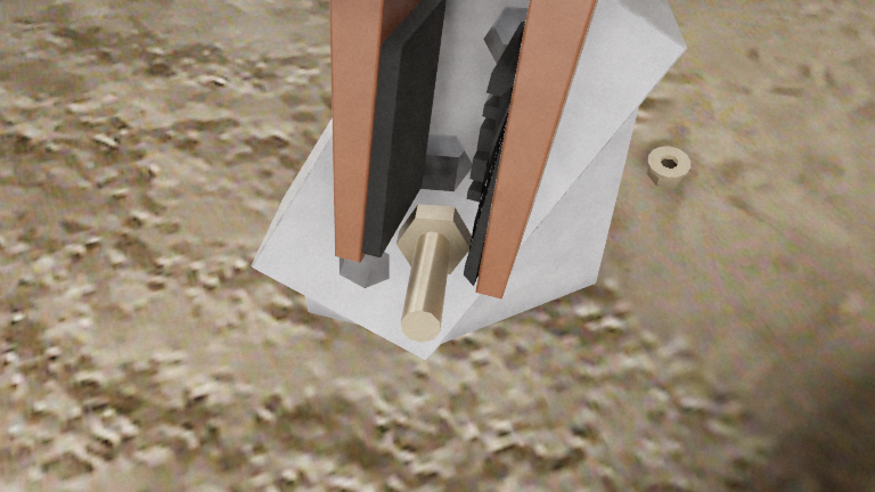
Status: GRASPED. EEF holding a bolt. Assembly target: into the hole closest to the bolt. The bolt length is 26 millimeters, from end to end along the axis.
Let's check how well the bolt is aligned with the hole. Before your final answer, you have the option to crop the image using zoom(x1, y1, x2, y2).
zoom(260, 50, 630, 420)
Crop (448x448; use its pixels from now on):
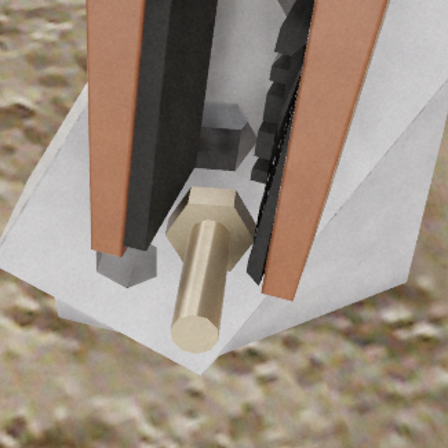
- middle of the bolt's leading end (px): (212, 220)
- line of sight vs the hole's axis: 27.9°
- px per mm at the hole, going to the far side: 5.3
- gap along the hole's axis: 32 mm
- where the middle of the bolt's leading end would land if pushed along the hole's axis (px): (229, 120)
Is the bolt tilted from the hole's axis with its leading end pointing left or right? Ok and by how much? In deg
0.5° left
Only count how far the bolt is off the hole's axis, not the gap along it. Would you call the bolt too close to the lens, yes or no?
Yes
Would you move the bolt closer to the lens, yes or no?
No
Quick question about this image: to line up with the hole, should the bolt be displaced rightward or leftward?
It should be displaced leftward.
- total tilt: 0.5°
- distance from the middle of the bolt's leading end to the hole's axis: 4 mm
